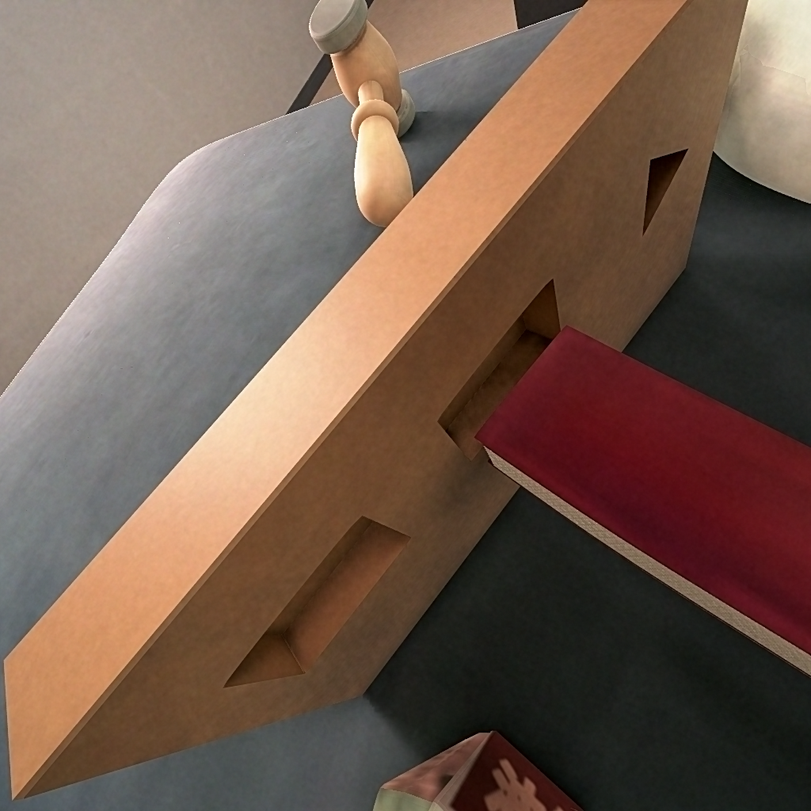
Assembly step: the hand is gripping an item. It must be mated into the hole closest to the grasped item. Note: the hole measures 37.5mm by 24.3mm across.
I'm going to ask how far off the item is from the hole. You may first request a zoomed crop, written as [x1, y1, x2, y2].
[381, 150, 811, 580]
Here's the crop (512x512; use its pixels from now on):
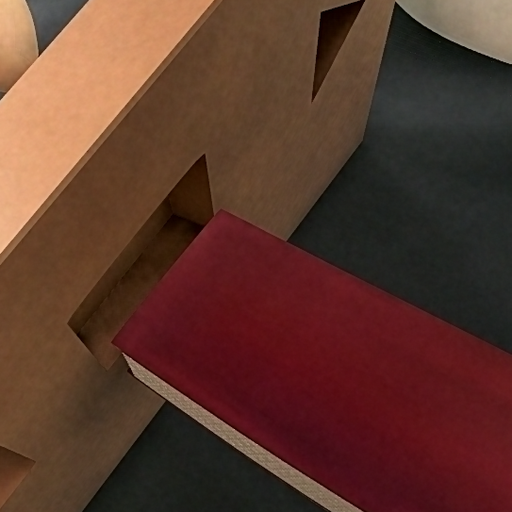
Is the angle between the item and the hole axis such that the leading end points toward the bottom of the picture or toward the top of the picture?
Up
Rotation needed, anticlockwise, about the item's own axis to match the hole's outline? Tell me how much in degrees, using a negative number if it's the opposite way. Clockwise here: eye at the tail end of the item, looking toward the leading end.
1
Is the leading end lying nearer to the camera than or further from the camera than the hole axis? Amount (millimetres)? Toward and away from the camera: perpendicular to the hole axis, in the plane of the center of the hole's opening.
Further, 8 mm
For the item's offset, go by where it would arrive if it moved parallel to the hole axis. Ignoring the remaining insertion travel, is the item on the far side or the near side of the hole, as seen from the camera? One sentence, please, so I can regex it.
It is on the far side.
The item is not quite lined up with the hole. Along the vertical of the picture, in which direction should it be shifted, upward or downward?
Upward
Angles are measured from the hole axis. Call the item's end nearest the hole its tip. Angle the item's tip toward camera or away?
away
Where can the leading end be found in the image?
[170, 295]
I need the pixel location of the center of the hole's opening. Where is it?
[151, 270]
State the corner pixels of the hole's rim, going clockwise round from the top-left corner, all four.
[204, 148], [216, 231], [106, 372], [65, 321]
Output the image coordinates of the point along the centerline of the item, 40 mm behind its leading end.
[396, 424]
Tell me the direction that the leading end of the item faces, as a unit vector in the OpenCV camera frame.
[-0.69, -0.50, 0.53]
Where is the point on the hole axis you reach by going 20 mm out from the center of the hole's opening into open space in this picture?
[254, 322]
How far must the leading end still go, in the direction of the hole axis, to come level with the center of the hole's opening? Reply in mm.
2 mm
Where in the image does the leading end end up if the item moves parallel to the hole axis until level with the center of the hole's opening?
[161, 290]
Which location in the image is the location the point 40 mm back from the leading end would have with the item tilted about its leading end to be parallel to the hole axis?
[403, 418]
